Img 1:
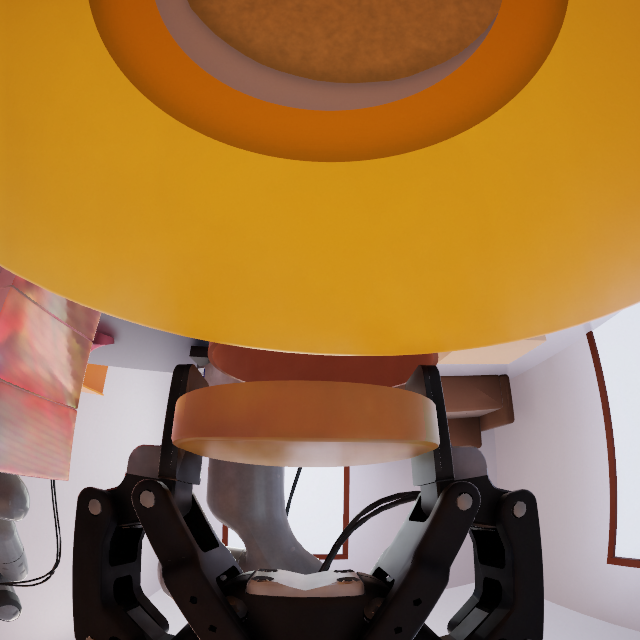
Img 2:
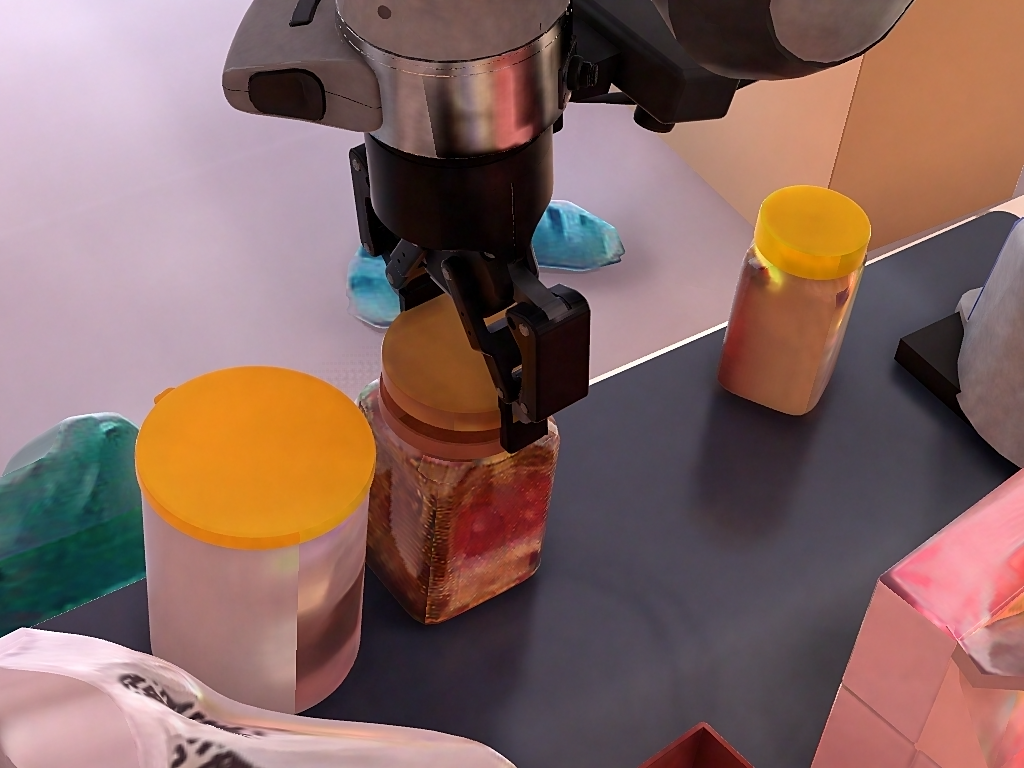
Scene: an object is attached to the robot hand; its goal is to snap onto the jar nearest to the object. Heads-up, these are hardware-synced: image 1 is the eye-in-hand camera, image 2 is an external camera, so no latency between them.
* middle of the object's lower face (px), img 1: [305, 422]
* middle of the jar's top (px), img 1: [322, 370]
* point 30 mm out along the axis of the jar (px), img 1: [320, 463]
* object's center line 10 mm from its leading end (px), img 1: [305, 454]
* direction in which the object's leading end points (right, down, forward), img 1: [-0.01, -0.86, 0.51]
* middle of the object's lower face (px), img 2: [469, 366]
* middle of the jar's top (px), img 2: [460, 387]
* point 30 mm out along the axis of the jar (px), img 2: [465, 339]
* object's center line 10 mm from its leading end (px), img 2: [469, 350]
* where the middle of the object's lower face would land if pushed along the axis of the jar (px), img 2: [466, 393]
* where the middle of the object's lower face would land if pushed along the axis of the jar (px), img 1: [307, 369]
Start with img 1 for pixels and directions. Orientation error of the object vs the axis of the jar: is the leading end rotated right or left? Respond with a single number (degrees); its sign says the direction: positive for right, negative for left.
-1
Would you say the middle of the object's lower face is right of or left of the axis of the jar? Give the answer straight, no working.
left
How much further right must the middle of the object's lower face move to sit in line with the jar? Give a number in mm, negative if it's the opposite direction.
+4.9
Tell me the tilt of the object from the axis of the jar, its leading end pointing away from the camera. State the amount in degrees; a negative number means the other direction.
+5
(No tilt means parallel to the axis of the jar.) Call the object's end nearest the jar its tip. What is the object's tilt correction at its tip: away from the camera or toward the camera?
The tip needs 5° toward the camera.
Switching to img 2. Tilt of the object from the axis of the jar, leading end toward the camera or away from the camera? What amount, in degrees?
away, 2°
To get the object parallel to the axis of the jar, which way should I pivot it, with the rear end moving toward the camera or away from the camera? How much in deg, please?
away, 2°
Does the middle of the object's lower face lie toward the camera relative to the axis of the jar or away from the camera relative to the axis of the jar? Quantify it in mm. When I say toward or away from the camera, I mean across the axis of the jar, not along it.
toward, 3.7 mm
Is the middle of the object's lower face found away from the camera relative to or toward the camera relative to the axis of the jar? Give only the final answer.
toward
